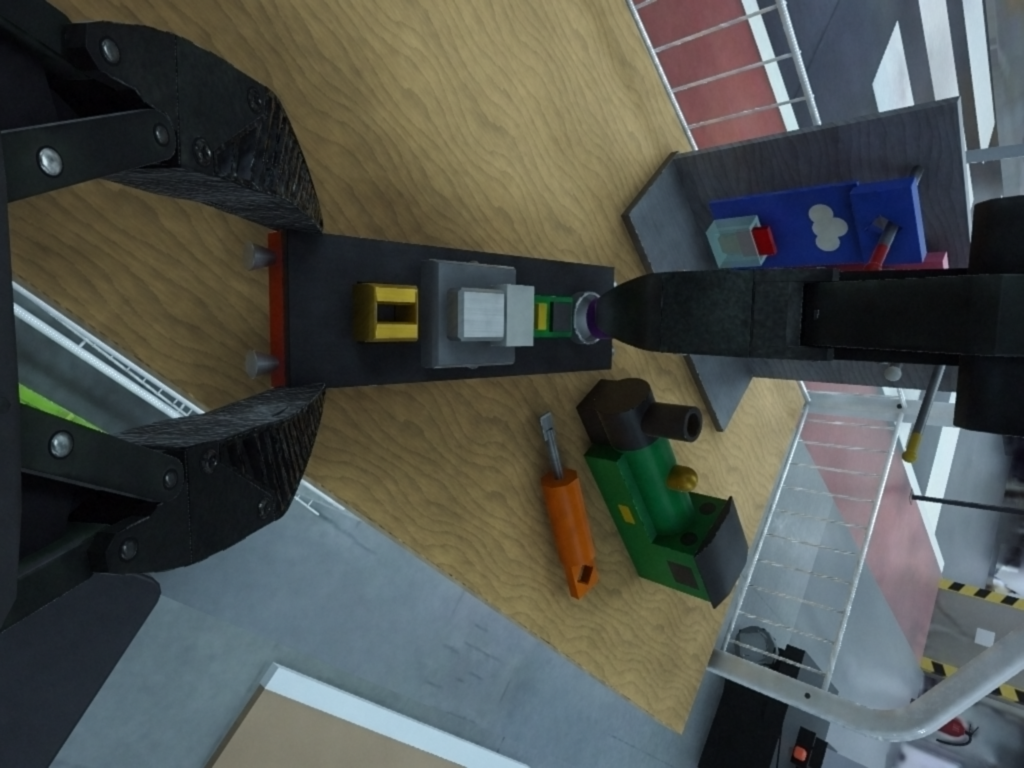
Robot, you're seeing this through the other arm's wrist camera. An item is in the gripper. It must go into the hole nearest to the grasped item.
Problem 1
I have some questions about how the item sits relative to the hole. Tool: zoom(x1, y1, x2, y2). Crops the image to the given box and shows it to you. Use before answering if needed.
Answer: zoom(540, 280, 640, 380)
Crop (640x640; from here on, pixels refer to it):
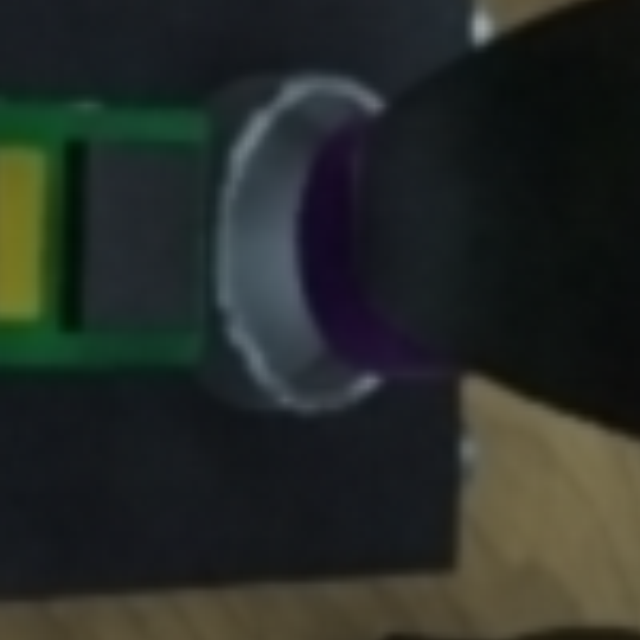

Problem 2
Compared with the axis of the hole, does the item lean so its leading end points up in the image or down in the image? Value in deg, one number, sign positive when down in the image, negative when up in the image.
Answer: 2

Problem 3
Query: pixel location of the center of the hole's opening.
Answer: (326, 243)

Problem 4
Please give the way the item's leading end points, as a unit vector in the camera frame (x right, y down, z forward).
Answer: [-0.70, -0.04, 0.71]

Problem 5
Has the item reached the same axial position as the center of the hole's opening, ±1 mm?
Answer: No

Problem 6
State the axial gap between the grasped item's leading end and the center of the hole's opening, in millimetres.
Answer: 4 mm

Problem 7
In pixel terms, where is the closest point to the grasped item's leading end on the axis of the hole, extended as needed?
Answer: (370, 243)

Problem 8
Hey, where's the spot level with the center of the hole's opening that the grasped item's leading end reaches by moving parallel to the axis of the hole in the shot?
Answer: (328, 244)
